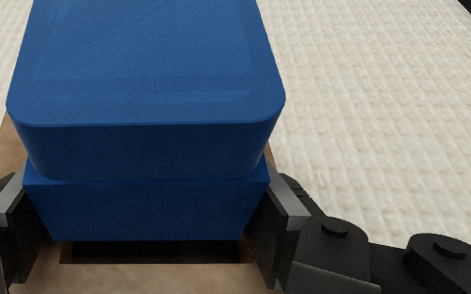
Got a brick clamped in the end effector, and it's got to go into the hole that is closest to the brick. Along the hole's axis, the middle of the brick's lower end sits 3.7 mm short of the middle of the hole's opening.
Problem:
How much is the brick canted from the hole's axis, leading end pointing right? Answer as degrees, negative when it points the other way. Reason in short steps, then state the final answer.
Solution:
Leading end at [144, 164]
50 mm back along its center line: [142, 58]
If it were straight, that would be at [139, 50]
The difference has a component of 3.0 px right
At about 3.69 px/mm, that's 3.0 / 3.69 = 0.8 mm
Its upper end leans asin(0.8 / 50) = 1° that way, so its leading end points left
So: -1
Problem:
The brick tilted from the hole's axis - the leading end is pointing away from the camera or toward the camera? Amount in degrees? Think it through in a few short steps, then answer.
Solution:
If it were straight, the brick would be seen about 39° from end-on
It's seen about 34° from end-on
Its upper end leans 39 - 34 = 5° toward the camera, so its leading end points away from the camera
So: away, 5 degrees
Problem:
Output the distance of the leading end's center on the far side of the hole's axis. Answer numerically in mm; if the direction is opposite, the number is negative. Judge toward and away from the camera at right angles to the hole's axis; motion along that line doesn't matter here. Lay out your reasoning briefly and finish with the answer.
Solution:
Leading end at [144, 164], hole at [152, 184]
Gap along the axis ≈ 3.7 mm
Pushed straight in, it lands at [144, 170]
Its miss has a component of 14.8 px away from the camera
Scale that way ≈ 2.06 px/mm
Offset = 14.8 / 2.06 = 7.2 mm
So: +7.2
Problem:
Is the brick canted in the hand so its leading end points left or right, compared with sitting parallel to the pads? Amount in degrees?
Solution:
0 degrees
